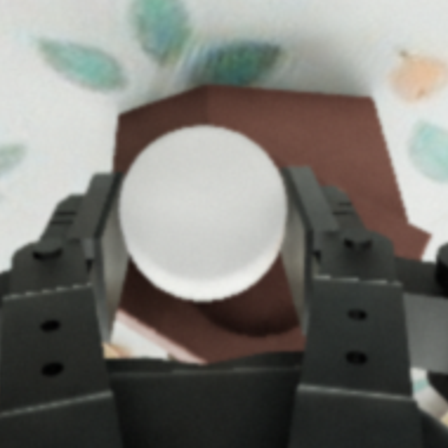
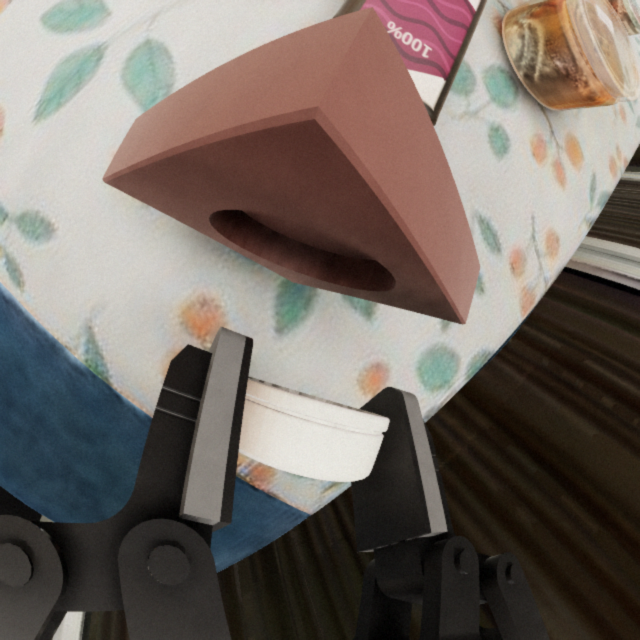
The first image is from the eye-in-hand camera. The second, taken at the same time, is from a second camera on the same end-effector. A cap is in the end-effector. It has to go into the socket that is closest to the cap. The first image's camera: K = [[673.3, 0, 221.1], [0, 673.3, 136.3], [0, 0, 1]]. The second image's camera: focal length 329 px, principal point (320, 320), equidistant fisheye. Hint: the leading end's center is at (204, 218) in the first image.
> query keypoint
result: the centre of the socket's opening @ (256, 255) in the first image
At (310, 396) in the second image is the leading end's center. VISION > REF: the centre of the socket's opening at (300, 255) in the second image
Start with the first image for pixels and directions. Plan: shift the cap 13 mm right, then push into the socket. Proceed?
No. Tilt the cap's rear end 9° to the far side, pivoting on its leading end. Then make that move, and guide it straight in.
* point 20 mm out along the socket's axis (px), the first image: (258, 227)
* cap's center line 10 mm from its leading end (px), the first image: (203, 207)
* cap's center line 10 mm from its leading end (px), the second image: (297, 437)
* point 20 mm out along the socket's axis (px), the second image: (269, 342)
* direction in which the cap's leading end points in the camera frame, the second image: [0.28, -0.94, 0.21]
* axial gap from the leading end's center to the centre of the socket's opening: 29 mm
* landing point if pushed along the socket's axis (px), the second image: (351, 277)
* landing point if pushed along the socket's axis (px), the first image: (208, 260)

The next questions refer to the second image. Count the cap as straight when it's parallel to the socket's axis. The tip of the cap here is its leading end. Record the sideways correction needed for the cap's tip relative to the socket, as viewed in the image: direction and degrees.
Right, 2°

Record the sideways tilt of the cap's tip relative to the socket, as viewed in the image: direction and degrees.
Left, 2°

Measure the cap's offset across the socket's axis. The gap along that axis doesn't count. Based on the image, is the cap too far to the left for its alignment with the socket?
No

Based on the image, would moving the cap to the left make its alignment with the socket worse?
No
